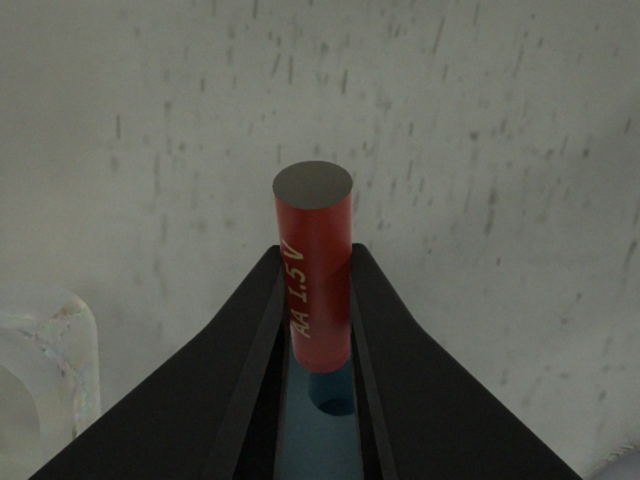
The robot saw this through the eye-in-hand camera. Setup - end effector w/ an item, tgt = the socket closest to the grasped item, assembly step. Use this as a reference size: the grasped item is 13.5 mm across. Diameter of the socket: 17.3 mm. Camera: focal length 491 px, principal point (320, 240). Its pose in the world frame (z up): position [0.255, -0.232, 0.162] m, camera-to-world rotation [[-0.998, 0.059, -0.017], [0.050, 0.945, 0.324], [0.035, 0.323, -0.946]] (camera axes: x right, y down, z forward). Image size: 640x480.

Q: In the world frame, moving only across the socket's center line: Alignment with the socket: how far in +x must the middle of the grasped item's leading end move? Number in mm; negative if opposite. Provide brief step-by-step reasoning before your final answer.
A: Move right ≈ 4.0 mm, along [-1.00, 0.02, 0.04]
Move away from the camera ≈ 3.3 mm, along [-0.05, -0.44, -0.90]
x: 4.0 × -1.0 + 3.3 × -0.05 = -4.2 mm
So: -4.2
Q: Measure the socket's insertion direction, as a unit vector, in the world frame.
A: [0.00, 0.90, -0.44]
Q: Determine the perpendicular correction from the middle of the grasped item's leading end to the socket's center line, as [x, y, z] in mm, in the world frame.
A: [-4.2, -1.3, -2.8]
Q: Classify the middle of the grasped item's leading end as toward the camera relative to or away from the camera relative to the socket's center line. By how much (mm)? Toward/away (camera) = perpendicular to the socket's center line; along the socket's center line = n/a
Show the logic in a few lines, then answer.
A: Leading end at (322, 350), socket at (338, 385)
Gap along the axis ≈ 22.8 mm
Pushed straight in, it lands at (324, 397)
Its miss has a component of 11.1 px toward the camera
Scale that way ≈ 3.39 px/mm
Offset = 11.1 / 3.39 = 3.3 mm
So: toward, 3.3 mm
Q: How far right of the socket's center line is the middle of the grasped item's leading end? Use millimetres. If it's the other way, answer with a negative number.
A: -4.0
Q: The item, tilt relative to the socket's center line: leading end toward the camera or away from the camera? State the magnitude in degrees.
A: toward, 1°
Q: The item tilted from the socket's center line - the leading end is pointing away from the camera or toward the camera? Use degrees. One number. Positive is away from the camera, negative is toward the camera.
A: -1
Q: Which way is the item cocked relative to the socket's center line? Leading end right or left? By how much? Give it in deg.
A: 0°
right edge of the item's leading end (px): (350, 349)
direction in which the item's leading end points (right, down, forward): [0.04, 0.73, 0.69]
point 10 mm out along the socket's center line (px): (338, 366)
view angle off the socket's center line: 29°
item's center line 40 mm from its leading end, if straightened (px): (316, 228)
